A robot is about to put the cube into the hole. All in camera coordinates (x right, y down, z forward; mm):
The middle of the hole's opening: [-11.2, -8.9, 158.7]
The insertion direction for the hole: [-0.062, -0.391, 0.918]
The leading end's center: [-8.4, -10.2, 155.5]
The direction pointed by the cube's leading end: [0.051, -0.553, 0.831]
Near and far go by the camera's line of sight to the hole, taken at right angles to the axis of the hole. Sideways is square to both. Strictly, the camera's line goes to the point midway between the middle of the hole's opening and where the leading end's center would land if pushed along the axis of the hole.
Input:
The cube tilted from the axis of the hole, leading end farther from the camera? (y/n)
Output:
No
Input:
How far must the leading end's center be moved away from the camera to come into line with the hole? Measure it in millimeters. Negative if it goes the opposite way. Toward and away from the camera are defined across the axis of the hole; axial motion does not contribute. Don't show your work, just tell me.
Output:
2.4
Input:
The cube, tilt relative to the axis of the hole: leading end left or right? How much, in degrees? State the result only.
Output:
Right, 6.3°
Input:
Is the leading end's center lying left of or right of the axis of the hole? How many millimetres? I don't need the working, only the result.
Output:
Right, 2.6 mm
